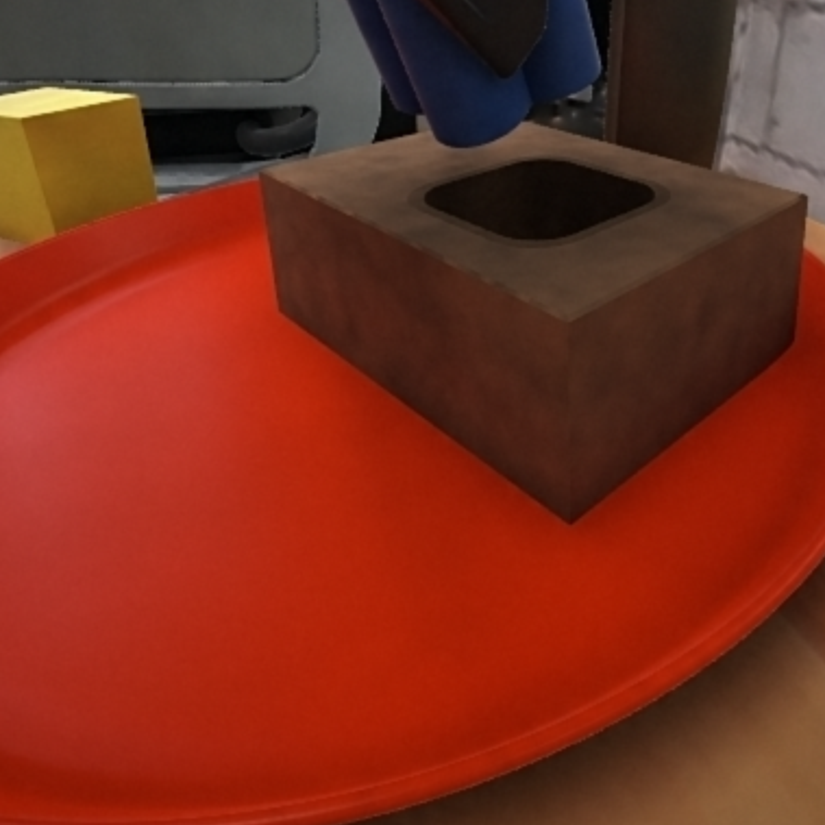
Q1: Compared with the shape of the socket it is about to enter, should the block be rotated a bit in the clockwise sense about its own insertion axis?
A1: No
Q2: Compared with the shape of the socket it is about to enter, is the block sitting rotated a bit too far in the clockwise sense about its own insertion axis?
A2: Yes
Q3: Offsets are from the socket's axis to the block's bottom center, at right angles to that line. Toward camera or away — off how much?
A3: 12.6 mm away from the camera.
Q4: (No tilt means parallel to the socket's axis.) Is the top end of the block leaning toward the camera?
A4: Yes
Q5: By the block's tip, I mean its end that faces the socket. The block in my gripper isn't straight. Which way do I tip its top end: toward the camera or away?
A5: Away from the camera.
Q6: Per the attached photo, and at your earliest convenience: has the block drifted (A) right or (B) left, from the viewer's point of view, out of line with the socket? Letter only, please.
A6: B
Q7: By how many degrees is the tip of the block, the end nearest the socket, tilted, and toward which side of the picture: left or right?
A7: 14° to the right
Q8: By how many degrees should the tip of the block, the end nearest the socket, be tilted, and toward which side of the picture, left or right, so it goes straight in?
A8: 14° to the left
